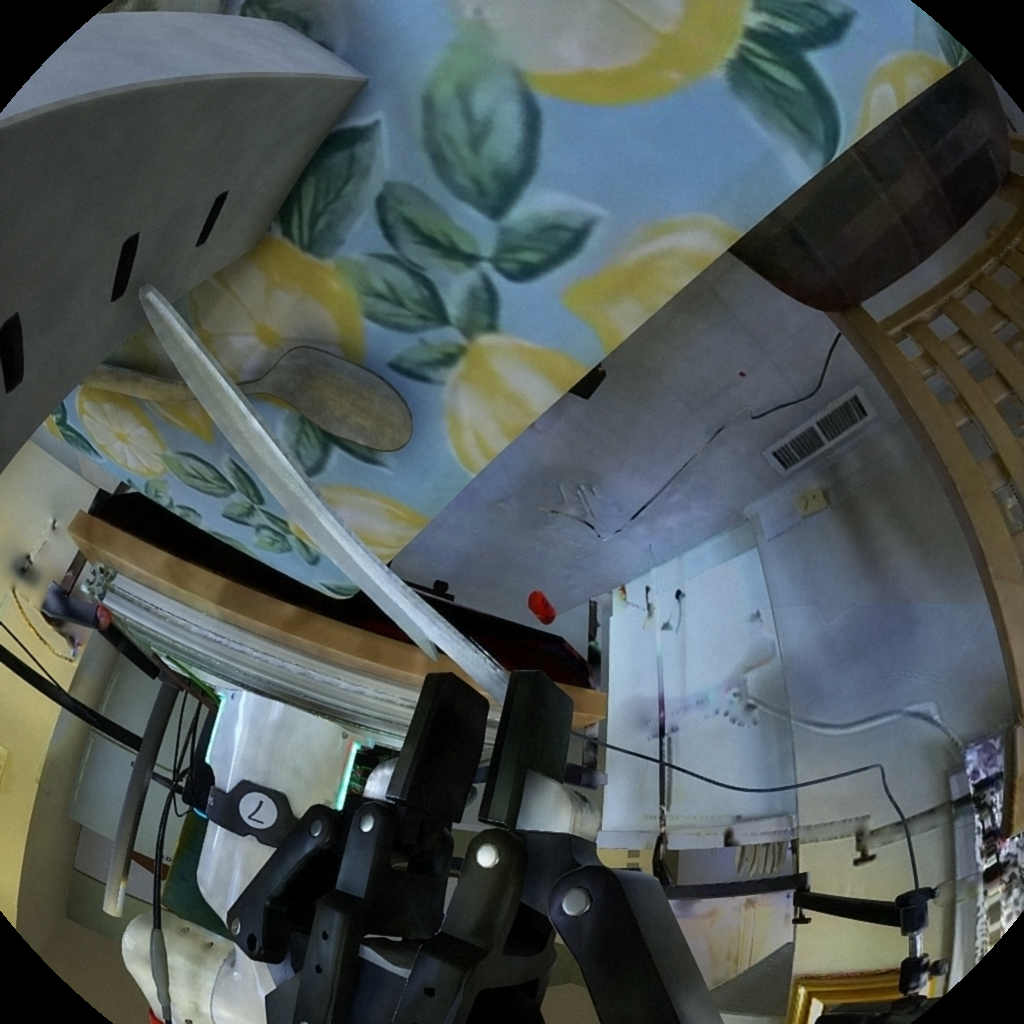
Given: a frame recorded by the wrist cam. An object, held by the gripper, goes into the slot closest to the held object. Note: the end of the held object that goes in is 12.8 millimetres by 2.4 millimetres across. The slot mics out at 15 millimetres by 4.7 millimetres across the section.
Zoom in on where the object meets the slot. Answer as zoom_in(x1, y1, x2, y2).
zoom_in(70, 180, 310, 420)
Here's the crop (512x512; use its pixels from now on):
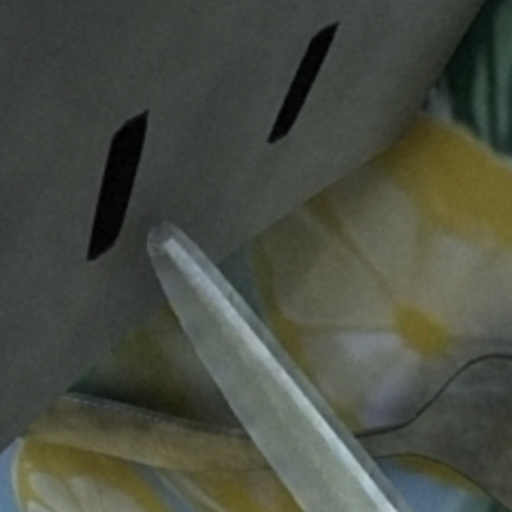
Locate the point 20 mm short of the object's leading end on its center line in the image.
x=256, y=378
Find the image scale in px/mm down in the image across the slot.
11.6
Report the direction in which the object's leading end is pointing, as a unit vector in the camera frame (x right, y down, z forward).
[-0.55, -0.72, -0.43]
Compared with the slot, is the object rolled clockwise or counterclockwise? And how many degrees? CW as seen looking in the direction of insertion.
8.4° counterclockwise
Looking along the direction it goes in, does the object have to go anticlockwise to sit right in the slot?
No
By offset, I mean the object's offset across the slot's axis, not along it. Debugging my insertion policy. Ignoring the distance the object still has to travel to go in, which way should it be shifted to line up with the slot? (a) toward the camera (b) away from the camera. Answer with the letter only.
a
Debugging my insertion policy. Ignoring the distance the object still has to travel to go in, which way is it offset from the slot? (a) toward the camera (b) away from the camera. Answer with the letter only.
b
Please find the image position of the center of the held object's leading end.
x=151, y=230
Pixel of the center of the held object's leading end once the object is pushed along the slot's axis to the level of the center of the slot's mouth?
x=134, y=216
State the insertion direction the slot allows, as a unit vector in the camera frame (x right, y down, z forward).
[-0.69, -0.53, -0.49]
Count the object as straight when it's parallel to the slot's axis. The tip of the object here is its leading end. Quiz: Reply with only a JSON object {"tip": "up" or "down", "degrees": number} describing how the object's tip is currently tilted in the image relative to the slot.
{"tip": "up", "degrees": 14.1}
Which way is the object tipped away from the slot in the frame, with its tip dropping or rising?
rising
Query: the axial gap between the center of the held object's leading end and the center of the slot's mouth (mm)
2.6
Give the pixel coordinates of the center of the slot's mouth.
x=116, y=188
